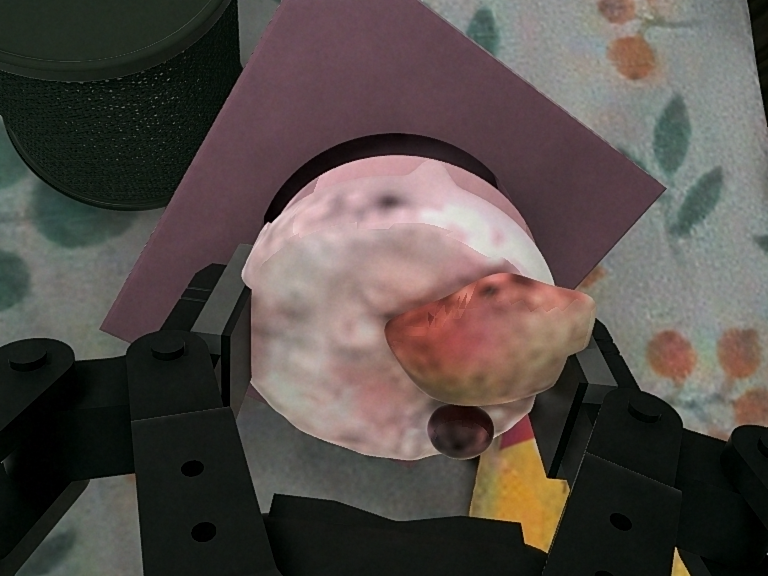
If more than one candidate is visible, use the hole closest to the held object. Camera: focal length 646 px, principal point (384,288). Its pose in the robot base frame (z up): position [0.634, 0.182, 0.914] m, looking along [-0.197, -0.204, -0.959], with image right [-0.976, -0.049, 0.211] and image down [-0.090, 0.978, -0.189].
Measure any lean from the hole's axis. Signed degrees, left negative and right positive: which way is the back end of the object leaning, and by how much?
-11°

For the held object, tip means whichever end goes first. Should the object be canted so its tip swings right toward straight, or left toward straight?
Left

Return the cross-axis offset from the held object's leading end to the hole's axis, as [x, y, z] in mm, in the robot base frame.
[0.0, 4.7, -4.1]

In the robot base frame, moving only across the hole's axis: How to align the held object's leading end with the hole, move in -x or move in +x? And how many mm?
0 mm

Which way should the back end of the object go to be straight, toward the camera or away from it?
Toward the camera, by 6°.

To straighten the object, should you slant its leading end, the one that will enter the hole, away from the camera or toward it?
away

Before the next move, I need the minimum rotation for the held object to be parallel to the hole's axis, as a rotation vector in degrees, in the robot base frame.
[9, -7, 5]

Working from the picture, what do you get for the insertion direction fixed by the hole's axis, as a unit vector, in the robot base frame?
[-0.05, -0.66, -0.75]

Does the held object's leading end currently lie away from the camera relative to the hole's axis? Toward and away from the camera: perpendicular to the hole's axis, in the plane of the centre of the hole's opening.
No

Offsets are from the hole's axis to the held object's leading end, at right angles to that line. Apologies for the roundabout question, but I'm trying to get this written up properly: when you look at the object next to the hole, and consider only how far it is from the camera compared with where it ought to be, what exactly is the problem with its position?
It's too close to the camera
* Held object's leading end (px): (402,274)
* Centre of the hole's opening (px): (391,264)
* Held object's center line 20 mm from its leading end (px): (394,331)
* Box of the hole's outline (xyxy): [255, 133, 522, 371]
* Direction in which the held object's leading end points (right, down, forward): [0.10, -0.61, 0.79]
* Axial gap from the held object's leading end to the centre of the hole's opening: 17 mm
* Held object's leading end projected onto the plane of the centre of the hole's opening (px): (395,243)
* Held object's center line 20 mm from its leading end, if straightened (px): (412,321)
